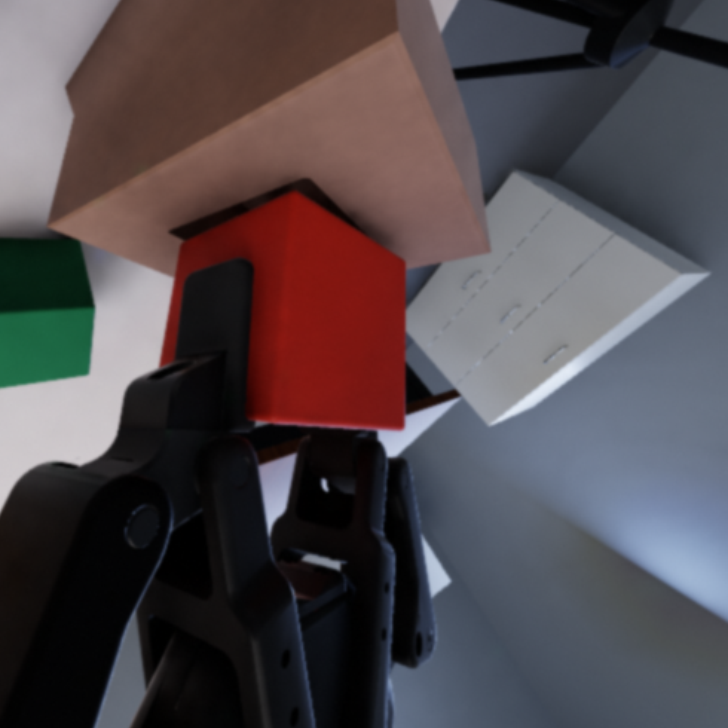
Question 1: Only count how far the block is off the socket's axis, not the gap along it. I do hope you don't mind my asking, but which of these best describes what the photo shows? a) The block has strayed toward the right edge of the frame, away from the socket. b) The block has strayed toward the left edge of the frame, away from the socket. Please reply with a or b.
a
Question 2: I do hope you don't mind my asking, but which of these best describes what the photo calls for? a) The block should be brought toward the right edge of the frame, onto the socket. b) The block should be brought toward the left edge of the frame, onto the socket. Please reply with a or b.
b
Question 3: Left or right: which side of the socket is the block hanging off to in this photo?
right
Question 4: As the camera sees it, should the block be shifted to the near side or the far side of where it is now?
the far side
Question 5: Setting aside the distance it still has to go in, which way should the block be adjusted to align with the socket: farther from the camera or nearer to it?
Farther
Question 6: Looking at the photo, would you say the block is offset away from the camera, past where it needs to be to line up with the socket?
No
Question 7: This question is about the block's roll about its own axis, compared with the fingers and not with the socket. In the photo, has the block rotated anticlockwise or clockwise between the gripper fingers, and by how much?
It has rotated 8° anticlockwise between the fingers.
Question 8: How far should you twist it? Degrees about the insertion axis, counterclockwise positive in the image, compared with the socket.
-10
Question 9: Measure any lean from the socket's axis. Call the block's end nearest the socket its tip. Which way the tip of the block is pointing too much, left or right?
It points too much to the right.
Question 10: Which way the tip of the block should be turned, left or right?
It should be turned to the left.
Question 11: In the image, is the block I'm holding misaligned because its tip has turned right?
Yes
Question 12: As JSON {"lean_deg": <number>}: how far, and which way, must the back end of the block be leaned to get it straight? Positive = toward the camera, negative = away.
{"lean_deg": 2}
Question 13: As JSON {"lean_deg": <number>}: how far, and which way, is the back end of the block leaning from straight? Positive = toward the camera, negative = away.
{"lean_deg": -2}
